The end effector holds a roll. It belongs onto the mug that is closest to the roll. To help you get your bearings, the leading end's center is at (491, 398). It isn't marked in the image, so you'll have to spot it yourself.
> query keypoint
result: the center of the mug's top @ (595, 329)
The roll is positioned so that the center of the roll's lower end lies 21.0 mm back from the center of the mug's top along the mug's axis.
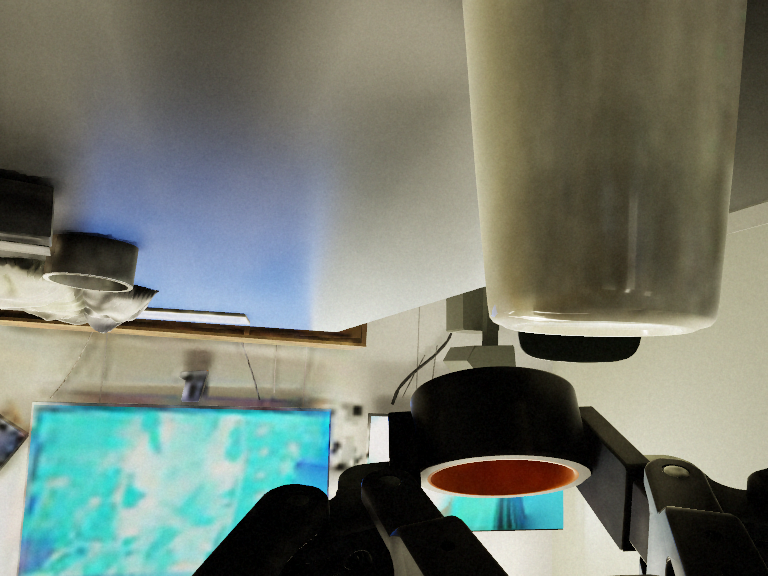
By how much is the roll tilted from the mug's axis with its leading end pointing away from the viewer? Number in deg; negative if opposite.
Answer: 23
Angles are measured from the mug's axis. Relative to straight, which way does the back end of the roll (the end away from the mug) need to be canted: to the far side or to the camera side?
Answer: Far side
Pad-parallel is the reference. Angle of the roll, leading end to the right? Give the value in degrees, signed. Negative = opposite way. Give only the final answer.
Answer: 2
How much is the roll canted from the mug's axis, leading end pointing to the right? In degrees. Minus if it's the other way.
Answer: -8
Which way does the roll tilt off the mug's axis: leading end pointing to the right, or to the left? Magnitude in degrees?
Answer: left, 8 degrees
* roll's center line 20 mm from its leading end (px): (497, 468)
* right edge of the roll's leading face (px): (575, 392)
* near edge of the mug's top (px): (605, 319)
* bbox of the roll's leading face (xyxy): [410, 365, 574, 424]
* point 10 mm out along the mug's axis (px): (595, 365)
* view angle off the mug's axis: 85 degrees
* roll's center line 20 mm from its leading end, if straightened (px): (489, 470)
